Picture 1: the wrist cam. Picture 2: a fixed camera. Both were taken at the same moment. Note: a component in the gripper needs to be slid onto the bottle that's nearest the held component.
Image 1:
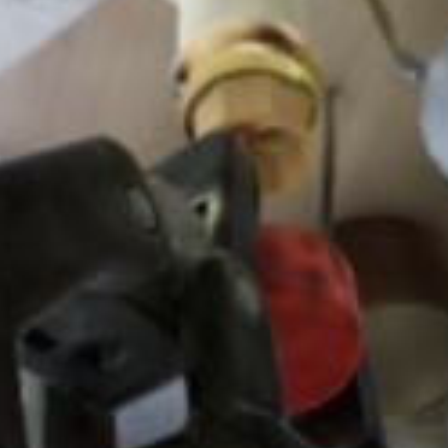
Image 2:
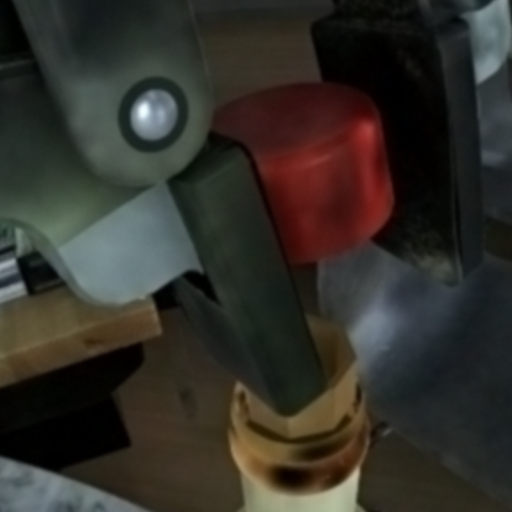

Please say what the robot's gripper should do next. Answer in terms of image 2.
Tilt the component's back end 9° right, pivoting on its leading end. Shift the component 2 mm left. Then guide it straight on.
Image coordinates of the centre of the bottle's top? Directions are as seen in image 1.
[255, 159]
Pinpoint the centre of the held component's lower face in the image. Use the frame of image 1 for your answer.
[267, 292]
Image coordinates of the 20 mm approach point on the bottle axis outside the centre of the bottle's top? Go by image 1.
[264, 248]
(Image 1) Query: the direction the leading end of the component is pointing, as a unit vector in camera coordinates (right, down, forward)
[-0.11, -0.42, 0.90]
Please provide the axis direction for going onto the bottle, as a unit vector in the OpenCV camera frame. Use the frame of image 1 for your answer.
[-0.12, -0.56, 0.82]
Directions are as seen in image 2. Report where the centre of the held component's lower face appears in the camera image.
[302, 208]
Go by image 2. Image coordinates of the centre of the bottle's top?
[296, 352]
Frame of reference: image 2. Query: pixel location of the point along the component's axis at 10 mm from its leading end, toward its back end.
[284, 143]
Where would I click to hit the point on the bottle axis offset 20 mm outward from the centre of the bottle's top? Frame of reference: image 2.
[289, 250]
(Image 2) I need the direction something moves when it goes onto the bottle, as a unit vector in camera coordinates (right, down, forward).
[0.16, 0.67, 0.72]
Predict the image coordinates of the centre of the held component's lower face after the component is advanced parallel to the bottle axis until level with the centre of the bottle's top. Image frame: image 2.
[309, 351]
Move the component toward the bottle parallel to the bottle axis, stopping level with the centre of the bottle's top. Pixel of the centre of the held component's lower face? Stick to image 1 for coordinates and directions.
[255, 169]
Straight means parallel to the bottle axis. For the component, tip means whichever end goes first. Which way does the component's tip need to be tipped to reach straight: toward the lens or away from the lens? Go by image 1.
Toward the lens, by 9°.
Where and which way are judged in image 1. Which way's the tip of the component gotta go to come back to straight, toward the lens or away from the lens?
Toward
